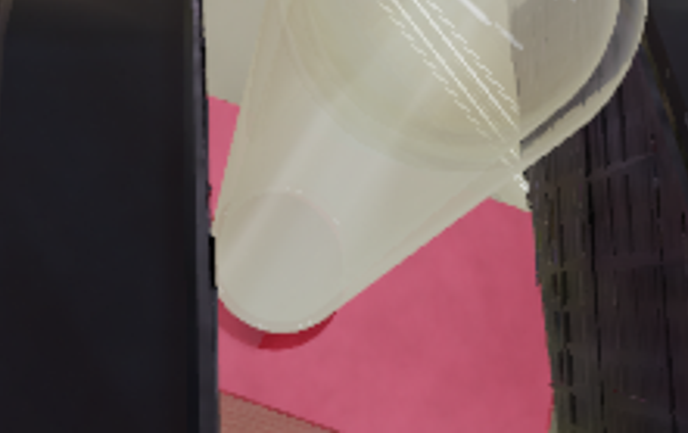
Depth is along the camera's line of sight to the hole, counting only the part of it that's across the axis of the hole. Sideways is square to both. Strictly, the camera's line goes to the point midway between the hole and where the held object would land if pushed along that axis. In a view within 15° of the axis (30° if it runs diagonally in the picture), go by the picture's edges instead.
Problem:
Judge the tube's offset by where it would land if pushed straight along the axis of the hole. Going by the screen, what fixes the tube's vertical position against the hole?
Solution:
Bring it lower
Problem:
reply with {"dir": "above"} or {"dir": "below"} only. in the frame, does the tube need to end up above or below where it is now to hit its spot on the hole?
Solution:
{"dir": "below"}
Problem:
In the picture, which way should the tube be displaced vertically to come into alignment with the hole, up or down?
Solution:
Down
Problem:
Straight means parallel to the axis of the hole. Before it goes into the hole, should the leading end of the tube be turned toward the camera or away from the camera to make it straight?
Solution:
toward
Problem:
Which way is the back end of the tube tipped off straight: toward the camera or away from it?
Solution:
The back end is tipped toward the camera.
